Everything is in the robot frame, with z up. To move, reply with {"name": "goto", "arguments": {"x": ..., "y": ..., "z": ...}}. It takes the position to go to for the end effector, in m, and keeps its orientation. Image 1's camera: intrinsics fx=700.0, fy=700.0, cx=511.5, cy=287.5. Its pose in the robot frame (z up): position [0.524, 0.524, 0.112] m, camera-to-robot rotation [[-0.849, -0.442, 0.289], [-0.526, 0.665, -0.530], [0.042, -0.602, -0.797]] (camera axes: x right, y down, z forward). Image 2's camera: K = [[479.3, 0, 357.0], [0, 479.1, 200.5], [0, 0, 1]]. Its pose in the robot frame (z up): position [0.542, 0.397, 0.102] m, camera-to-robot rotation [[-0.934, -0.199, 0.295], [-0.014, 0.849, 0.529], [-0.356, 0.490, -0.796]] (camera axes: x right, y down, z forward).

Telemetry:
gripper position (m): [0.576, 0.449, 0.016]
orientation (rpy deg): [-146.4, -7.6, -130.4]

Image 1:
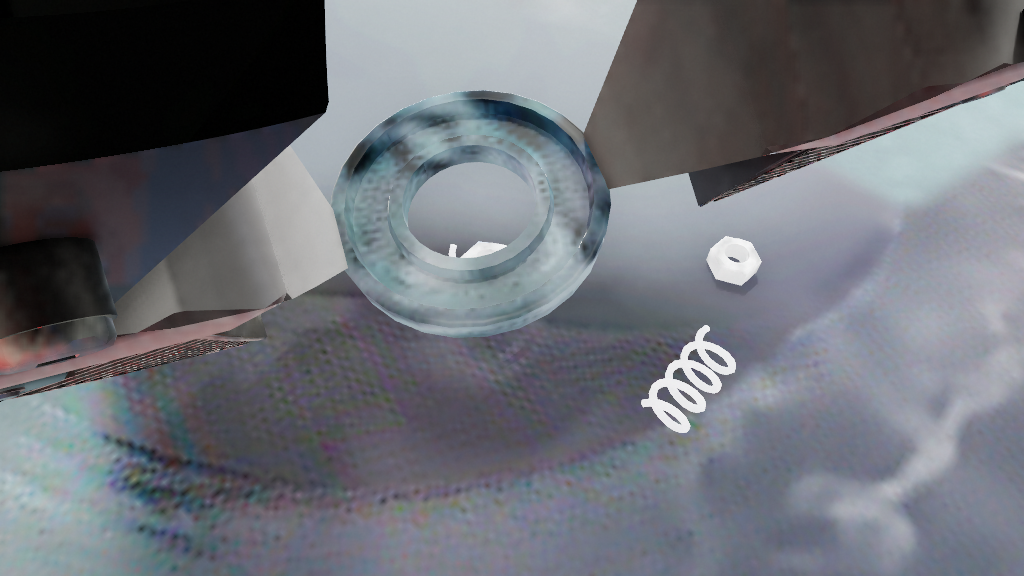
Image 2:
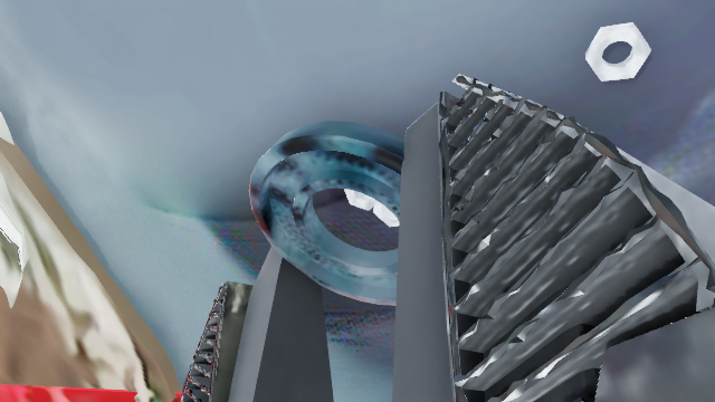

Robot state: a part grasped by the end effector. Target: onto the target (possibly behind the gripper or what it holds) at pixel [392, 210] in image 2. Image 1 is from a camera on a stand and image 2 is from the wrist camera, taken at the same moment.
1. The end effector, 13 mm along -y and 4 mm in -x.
{"name": "goto", "arguments": {"x": 0.572, "y": 0.436, "z": 0.016}}

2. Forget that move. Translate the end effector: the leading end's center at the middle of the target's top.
{"name": "goto", "arguments": {"x": 0.571, "y": 0.451, "z": 0.009}}
